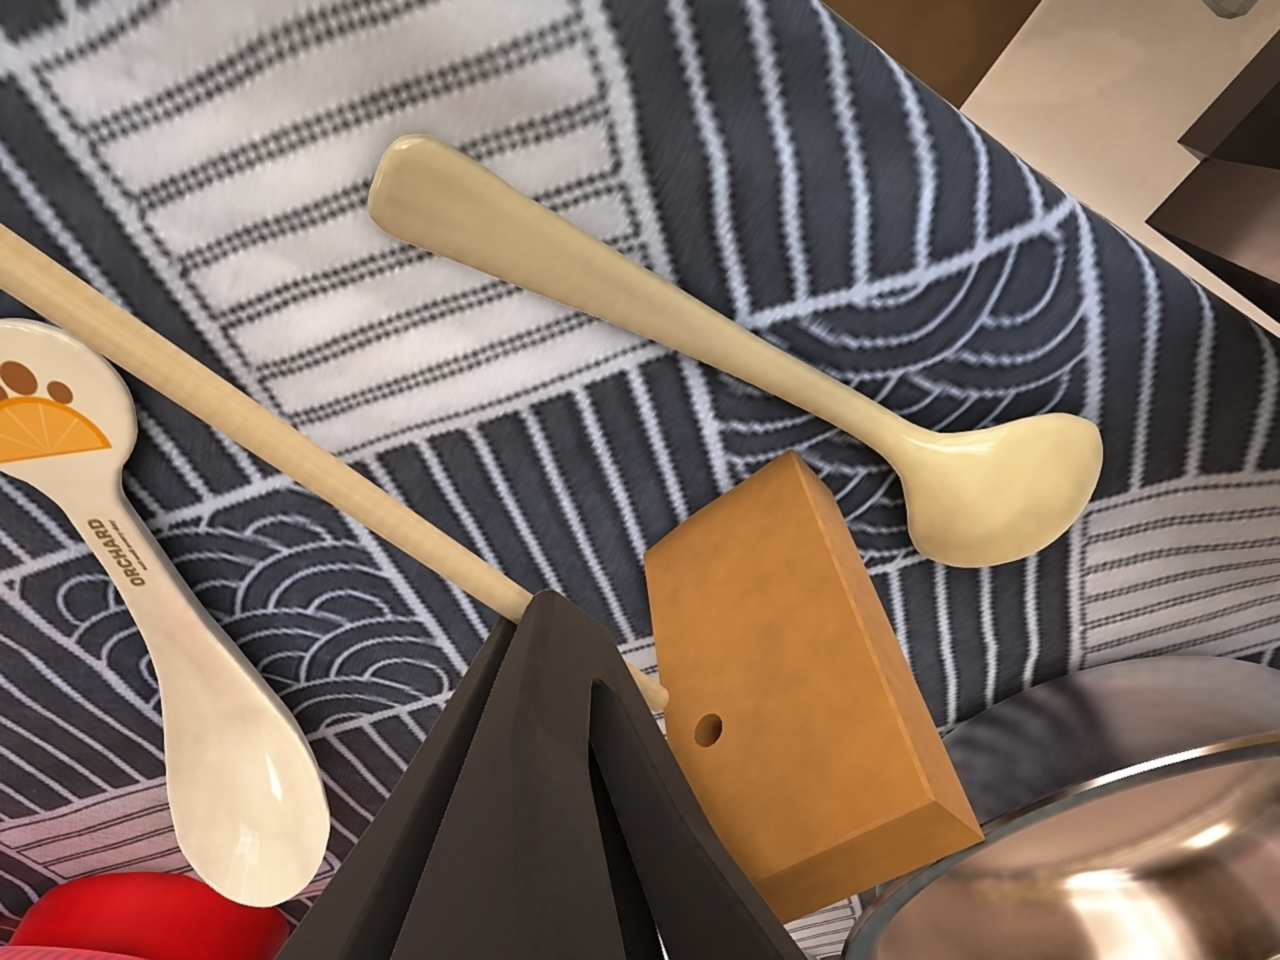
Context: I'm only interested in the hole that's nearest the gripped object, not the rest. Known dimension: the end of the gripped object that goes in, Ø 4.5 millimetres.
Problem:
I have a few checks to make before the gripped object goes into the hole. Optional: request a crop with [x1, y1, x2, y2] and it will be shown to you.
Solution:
[600, 680, 740, 820]
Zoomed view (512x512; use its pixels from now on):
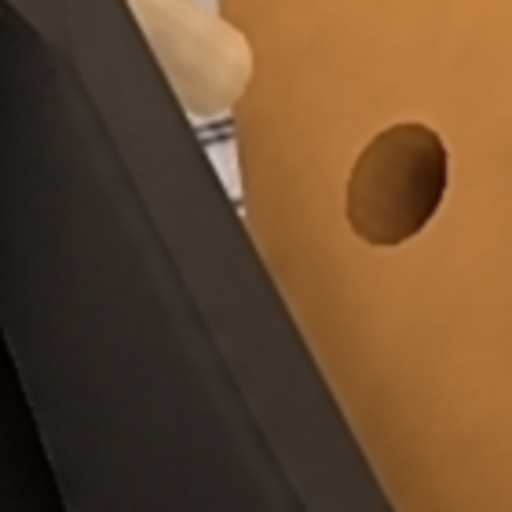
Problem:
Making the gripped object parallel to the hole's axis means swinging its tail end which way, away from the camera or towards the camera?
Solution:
Away
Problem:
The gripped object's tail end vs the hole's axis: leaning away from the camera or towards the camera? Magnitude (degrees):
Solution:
5° towards
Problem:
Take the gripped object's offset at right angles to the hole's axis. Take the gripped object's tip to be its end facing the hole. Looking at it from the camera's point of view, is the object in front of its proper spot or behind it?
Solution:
behind
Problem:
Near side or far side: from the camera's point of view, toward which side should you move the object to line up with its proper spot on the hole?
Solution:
Near side
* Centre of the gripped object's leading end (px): [219, 77]
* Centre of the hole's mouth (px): [396, 183]
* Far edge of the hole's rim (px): [357, 157]
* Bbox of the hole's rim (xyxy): [345, 122, 447, 245]
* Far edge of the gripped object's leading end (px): [190, 57]
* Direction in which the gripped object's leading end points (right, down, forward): [0.59, 0.56, 0.58]
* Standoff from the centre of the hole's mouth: 11 mm
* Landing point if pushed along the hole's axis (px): [367, 174]
